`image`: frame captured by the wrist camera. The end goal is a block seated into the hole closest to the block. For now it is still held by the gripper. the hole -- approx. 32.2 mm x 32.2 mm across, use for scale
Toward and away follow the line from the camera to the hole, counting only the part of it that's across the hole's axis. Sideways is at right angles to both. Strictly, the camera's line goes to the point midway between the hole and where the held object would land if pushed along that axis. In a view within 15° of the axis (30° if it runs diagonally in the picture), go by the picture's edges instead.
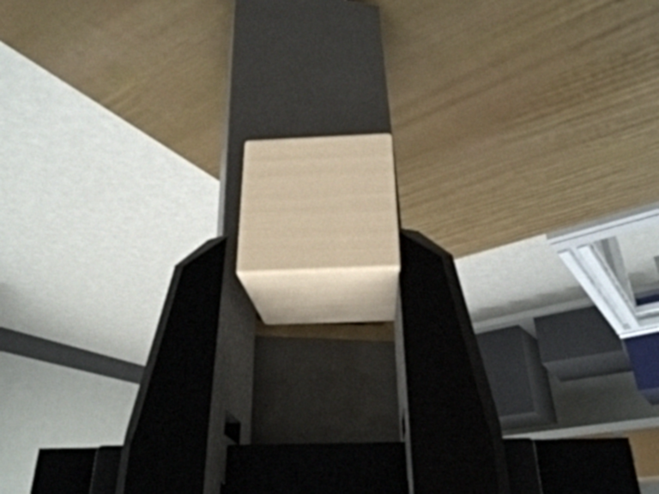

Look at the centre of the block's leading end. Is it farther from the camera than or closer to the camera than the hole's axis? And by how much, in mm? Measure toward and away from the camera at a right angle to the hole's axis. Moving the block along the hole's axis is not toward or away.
8.8 mm closer
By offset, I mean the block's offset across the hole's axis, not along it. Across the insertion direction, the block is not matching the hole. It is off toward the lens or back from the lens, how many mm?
Toward the lens, 8.8 mm.
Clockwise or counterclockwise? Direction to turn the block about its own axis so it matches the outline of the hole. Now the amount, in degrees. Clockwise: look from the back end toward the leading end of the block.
2° counterclockwise
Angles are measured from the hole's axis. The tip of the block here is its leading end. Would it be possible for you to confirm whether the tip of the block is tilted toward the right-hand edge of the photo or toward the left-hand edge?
It is tilted toward the right-hand edge.
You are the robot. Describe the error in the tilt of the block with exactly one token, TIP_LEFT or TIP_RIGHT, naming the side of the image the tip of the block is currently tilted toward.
TIP_RIGHT
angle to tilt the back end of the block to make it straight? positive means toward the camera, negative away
-9°
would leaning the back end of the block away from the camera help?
yes
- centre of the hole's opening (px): (320, 263)
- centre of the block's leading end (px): (329, 262)
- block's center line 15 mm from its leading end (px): (323, 232)
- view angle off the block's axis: 24°
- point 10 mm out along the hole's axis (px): (329, 245)
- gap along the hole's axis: 18.3 mm
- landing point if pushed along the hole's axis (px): (312, 294)
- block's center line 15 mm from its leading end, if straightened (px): (346, 230)
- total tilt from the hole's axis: 18°
